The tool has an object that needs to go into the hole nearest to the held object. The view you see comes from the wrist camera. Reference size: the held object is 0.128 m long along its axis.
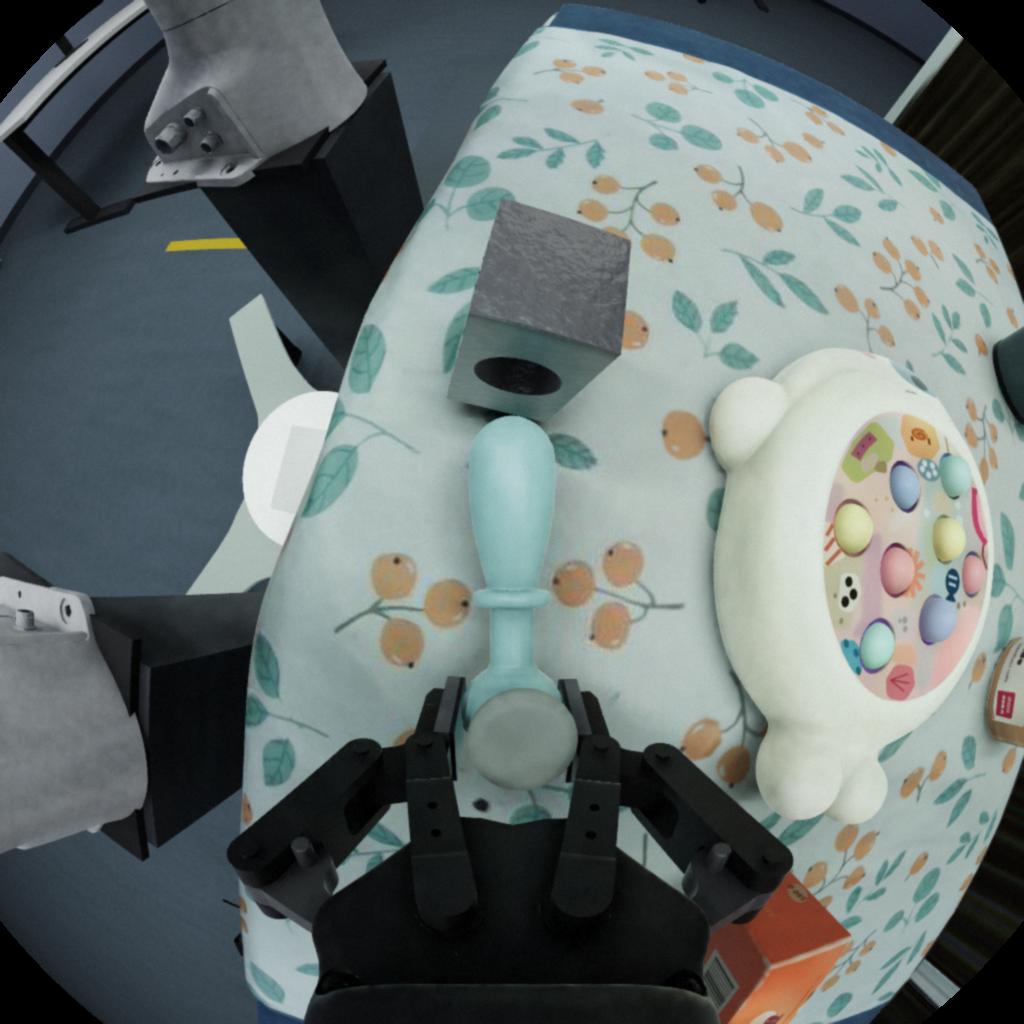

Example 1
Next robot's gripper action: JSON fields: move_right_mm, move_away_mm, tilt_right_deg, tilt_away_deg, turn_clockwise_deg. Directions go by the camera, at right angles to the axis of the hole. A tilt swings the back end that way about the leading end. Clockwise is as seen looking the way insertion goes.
{"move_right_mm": -0.9, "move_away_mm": -8.7, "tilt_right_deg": -10, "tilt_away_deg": 1, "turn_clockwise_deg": 0}
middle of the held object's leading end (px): (512, 417)
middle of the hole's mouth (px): (517, 377)
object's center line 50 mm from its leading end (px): (511, 550)
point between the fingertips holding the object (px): (511, 706)
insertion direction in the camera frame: [0.18, -0.98, 0.13]
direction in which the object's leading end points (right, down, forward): [0.01, -0.99, 0.13]
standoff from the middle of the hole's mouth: 13.1 mm
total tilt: 10°
